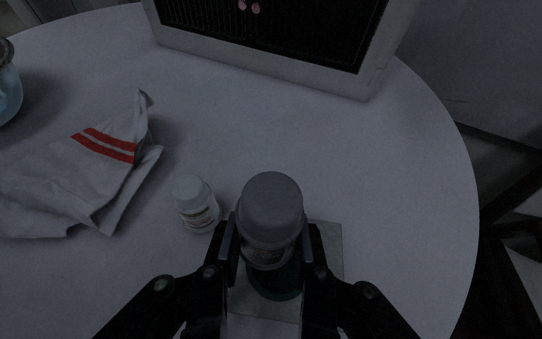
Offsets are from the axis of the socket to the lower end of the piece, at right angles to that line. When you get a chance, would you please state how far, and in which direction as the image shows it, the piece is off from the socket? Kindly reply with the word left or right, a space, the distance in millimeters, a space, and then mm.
left 13.1 mm

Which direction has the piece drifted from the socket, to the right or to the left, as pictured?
It has drifted to the left.

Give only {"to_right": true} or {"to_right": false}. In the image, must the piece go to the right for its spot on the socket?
{"to_right": true}

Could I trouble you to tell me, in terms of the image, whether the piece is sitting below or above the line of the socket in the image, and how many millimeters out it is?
Above, 8.9 mm

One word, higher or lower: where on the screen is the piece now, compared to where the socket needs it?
higher

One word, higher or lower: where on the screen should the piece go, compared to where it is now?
lower
